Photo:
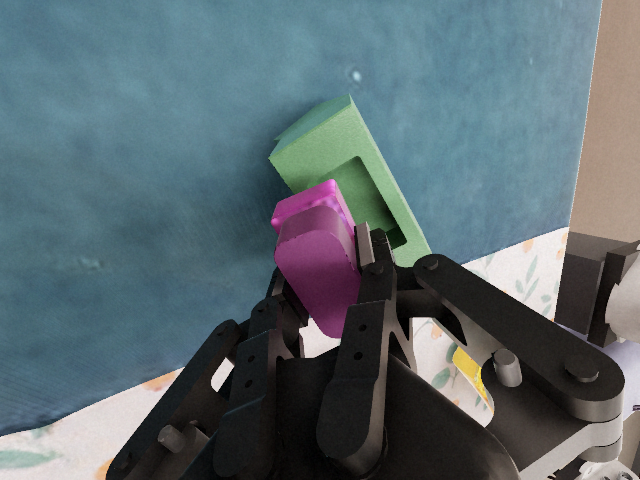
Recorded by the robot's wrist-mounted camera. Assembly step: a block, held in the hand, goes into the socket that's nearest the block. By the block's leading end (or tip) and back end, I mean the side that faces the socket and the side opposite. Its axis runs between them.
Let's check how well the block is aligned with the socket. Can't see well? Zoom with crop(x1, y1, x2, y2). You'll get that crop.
crop(190, 80, 430, 320)
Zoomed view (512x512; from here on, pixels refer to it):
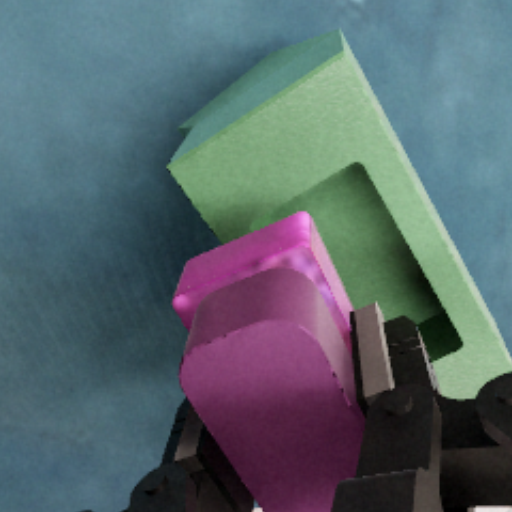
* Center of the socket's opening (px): [361, 288]
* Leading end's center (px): [299, 342]
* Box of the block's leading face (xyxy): [182, 208, 402, 449]
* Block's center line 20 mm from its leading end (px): [298, 389]
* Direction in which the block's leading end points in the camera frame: [0.04, -0.53, 0.85]
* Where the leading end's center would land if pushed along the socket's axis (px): [302, 293]
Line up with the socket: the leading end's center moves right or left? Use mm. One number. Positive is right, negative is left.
17.0
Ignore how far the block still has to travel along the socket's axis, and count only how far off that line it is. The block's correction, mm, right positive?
17.0 mm
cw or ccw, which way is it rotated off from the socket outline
cw
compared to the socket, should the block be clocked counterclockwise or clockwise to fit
counterclockwise
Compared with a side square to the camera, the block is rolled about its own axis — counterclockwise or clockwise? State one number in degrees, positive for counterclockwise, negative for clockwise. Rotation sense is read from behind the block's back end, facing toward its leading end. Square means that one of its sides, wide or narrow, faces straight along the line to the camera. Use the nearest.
25
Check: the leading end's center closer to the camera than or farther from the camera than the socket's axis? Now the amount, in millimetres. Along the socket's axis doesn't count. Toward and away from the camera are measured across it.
1.1 mm farther
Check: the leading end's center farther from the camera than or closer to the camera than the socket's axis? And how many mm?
1.1 mm farther
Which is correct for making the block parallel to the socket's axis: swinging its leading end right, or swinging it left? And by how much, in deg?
1° right
